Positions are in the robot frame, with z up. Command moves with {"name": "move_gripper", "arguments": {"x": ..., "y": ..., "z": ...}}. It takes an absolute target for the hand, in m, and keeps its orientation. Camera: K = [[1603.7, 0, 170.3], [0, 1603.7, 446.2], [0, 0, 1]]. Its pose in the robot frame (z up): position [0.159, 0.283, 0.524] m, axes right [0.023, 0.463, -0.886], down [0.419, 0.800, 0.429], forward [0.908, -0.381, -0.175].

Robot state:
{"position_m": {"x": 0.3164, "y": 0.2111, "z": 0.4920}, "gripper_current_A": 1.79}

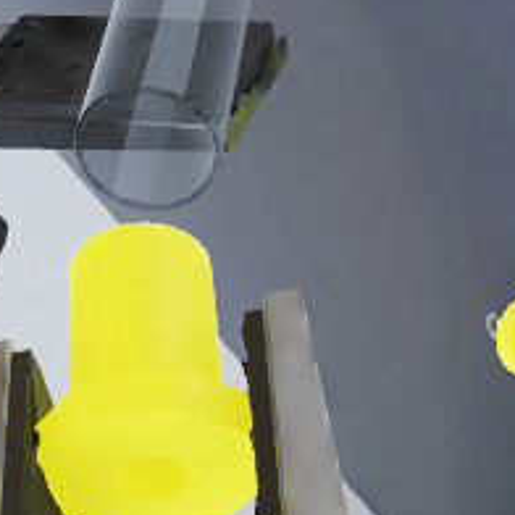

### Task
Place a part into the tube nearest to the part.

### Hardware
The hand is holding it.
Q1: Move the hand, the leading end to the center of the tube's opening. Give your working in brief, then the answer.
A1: Now at {"x": 0.3164, "y": 0.2111, "z": 0.4920}
Move by {"x": 0.0121, "y": -0.0216, "z": -0.0115}
x: 0.3164 + 0.0121 = 0.3285
y: 0.2111 - 0.0216 = 0.1895
z: 0.4920 - 0.0115 = 0.4805
Answer: {"name": "move_gripper", "arguments": {"x": 0.3285, "y": 0.1895, "z": 0.4805}}
